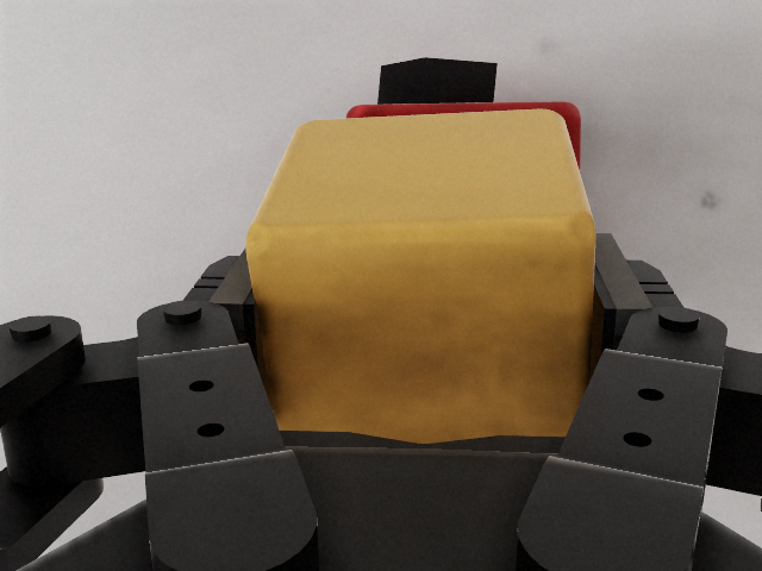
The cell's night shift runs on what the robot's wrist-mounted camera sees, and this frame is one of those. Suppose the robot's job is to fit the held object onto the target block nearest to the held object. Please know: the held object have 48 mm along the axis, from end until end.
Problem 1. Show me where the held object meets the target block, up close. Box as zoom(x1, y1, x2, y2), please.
zoom(200, 20, 650, 470)
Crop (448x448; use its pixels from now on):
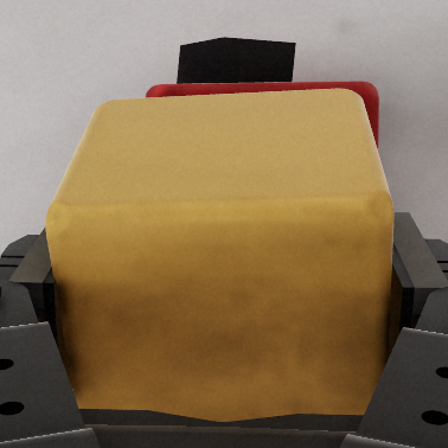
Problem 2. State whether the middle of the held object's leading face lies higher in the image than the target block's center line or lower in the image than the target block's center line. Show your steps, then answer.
Leading end at (232, 209), target block at (262, 198)
Gap along the axis ≈ 12.3 mm
Pushed straight on, it lands at (232, 207)
Its miss has a component of 8.6 px down in the image
Scale that way ≈ 4.88 px/mm
Offset = 8.6 / 4.88 = 1.8 mm
=> lower
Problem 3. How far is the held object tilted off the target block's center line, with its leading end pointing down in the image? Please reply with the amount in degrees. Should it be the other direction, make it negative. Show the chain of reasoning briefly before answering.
Leading end at (232, 209)
30 mm back along its center line: (227, 291)
If it were straight, that would be at (235, 217)
The difference has a component of 74.9 px down in the image
At about 6.19 px/mm, that's 74.9 / 6.19 = 12.1 mm
Its rear end leans asin(12.1 / 30) = 24° that way, so its leading end points up in the image
=> -24
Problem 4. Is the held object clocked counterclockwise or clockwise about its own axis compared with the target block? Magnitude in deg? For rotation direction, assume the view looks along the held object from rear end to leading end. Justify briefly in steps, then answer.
Across its leading end, its midline runs from (111, 214) to (358, 205)
Matched to the target block, that would run from (110, 209) to (357, 210)
So it's rolled about 2° counterclockwise
=> 2° counterclockwise
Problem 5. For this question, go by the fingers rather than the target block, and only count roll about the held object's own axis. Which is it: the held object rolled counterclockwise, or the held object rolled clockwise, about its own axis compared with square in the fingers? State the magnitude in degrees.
3° counterclockwise
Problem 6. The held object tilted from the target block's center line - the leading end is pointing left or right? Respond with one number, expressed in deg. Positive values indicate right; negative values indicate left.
+2
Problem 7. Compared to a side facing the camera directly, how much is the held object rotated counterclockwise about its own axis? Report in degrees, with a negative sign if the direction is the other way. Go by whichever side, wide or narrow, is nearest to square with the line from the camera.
+6
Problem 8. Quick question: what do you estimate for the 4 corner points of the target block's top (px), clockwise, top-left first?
(145, 84), (380, 80), (377, 311), (148, 312)
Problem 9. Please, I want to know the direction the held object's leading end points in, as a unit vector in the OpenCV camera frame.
[0.08, -0.49, 0.87]
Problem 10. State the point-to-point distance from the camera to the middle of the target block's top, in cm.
18.5 cm
